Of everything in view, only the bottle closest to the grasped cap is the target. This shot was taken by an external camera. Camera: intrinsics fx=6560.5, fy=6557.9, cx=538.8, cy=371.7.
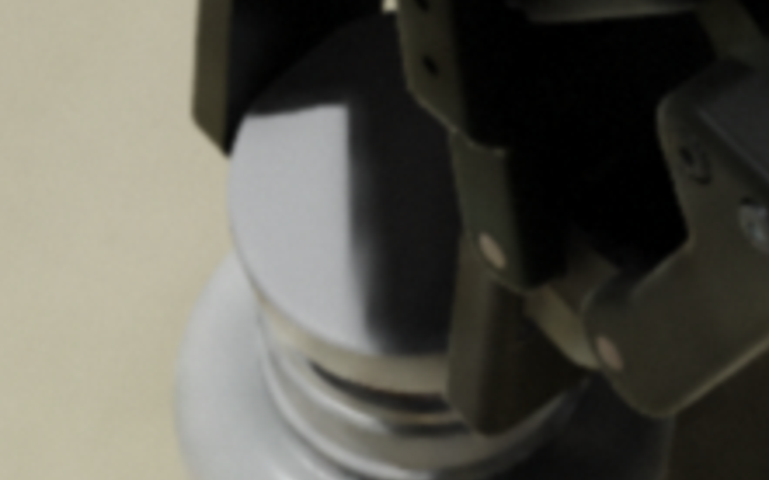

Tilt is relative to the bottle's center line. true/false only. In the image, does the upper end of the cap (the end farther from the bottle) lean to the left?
true
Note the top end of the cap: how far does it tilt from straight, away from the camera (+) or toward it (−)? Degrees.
-8°
